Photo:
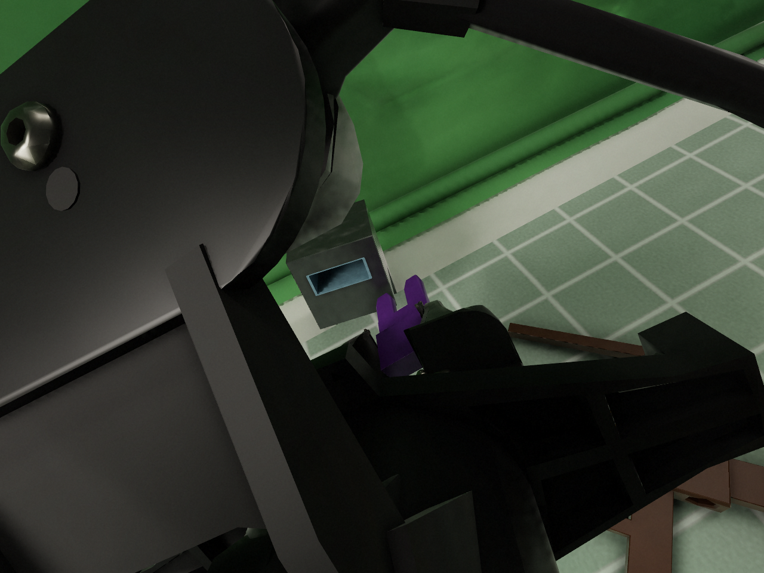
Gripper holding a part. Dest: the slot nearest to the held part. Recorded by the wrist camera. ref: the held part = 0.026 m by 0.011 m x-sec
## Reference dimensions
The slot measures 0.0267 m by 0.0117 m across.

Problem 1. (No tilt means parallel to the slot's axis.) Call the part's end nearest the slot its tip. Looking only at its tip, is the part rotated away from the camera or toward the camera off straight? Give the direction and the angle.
Toward the camera, 4°

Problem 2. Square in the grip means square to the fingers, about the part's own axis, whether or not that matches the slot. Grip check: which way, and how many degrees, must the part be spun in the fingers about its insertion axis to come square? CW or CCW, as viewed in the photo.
CW 8°

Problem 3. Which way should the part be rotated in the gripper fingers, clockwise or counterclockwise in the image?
Clockwise

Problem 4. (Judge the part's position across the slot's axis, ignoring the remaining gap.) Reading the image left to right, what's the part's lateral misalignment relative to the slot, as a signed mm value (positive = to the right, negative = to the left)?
+27 mm

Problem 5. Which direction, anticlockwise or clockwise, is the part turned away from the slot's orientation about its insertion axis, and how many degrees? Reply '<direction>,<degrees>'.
anticlockwise,20

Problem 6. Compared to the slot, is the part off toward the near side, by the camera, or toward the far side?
Toward the far side, 10 mm.

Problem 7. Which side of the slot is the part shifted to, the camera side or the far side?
The far side, 10 mm.
